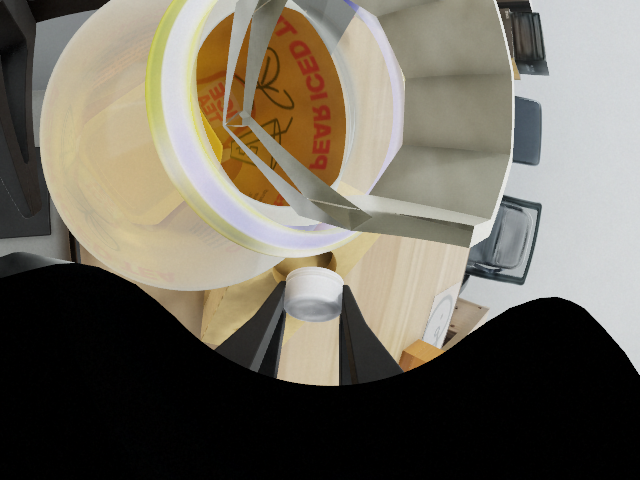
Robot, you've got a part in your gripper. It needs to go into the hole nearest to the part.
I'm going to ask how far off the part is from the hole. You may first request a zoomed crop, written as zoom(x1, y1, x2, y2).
zoom(200, 180, 350, 330)
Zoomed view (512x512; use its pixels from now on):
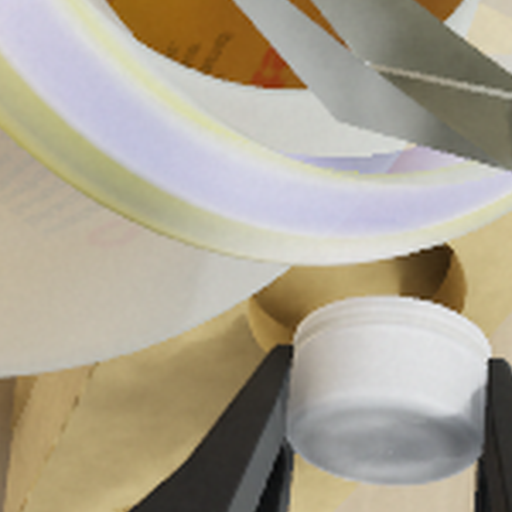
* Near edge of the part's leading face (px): (375, 295)
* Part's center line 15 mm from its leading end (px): (384, 441)
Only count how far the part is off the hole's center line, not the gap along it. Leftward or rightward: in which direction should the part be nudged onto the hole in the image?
Leftward
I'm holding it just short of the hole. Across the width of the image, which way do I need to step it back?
To the left.
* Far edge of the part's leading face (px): (405, 402)
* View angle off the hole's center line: 45°
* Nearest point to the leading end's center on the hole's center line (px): (365, 338)
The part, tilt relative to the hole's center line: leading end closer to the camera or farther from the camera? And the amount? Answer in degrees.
Closer, 9°
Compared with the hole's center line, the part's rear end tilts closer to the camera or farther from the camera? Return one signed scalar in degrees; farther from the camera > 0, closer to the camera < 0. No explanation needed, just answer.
9
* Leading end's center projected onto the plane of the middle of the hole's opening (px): (383, 320)
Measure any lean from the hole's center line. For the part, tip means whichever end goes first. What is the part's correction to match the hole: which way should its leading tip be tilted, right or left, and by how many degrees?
Left, 15 degrees
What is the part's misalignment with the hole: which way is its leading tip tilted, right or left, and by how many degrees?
Right, 15 degrees
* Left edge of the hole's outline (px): (250, 328)
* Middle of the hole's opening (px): (358, 305)
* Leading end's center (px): (391, 353)
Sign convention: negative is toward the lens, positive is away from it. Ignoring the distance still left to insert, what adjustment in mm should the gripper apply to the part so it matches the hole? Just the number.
-4.6
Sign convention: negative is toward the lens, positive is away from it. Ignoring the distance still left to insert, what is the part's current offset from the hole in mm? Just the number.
4.6
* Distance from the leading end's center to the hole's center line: 5.7 mm
